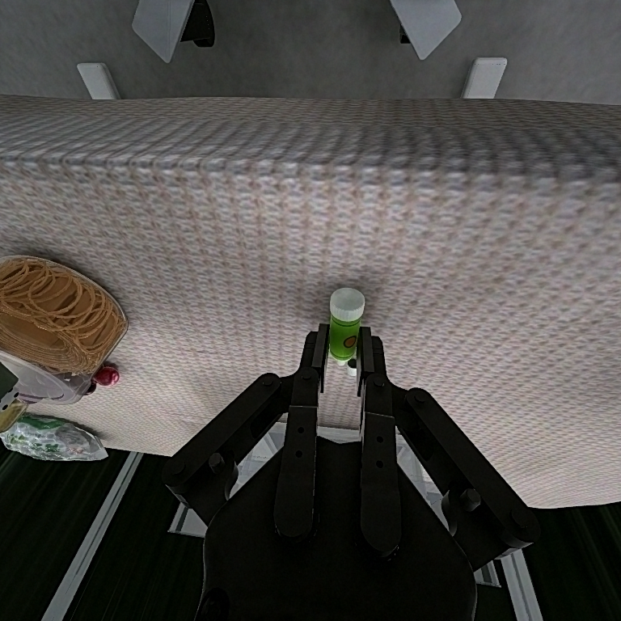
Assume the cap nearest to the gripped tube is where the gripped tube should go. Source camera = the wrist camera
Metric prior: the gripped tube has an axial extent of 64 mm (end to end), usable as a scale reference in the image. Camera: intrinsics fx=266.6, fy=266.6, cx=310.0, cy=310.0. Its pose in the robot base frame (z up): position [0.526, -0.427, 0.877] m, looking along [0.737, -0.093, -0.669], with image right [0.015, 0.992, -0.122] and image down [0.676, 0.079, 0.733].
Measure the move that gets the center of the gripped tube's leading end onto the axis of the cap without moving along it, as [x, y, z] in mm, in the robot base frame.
[-0.2, 9.7, -4.4]
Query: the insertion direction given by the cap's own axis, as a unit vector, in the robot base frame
[1.00, 0.02, 0.00]
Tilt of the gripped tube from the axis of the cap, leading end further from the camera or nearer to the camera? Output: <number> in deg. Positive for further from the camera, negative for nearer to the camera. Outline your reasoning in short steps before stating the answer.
If it were straight, the gripped tube would be seen about 32° from end-on
It's seen about 32° from end-on
Its tail end leans 32 - 32 = 0°
So: 0
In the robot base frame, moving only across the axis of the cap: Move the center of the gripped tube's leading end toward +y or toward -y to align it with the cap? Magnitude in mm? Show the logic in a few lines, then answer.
Move to the right ≈ 9.4 mm, along [-0.02, 1.00, 0.08]
Move further from the camera ≈ 5.1 mm, along [0.00, 0.08, -1.00]
y: 9.4 × 1.0 + 5.1 × 0.08 = 9.8 mm
So: 9.8 mm +y
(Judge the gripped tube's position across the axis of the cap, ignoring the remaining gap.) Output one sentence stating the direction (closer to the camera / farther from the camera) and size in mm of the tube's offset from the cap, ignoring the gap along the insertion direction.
The tube is 5.1 mm closer to the camera.
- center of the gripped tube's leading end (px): (340, 361)
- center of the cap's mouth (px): (353, 363)
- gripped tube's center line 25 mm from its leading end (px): (343, 341)
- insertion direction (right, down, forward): [0.04, 0.68, 0.74]
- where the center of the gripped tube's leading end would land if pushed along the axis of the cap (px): (340, 367)
